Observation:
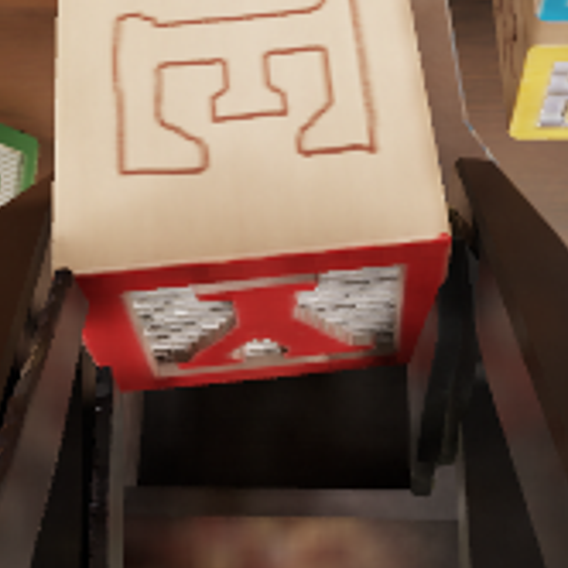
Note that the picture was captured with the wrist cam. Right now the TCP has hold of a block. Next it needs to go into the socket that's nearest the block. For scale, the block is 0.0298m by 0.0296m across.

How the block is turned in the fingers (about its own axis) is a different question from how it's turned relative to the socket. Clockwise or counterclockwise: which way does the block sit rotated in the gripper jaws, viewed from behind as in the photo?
Counterclockwise
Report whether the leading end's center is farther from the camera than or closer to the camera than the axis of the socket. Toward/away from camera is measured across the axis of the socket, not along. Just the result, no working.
farther
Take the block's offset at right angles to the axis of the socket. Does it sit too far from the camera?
Yes.
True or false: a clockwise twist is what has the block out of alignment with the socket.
False
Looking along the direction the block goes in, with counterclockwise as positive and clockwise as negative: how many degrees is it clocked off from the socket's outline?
6°
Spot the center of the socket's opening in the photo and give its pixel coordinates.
(274, 320)
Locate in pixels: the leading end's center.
(258, 220)
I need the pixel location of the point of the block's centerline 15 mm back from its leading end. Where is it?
(249, 154)
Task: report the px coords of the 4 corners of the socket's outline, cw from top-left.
(136, 175), (418, 176), (436, 490), (109, 486)
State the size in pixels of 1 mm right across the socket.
9.9
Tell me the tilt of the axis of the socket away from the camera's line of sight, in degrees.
18
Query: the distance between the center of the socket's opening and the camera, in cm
13.8 cm
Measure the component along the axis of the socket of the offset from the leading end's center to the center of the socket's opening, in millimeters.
10
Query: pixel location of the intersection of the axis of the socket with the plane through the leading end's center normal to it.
(270, 286)
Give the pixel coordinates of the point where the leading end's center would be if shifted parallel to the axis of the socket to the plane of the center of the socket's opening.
(263, 257)
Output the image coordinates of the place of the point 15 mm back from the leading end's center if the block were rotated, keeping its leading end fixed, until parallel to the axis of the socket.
(250, 155)
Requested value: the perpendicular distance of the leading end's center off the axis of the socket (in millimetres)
7
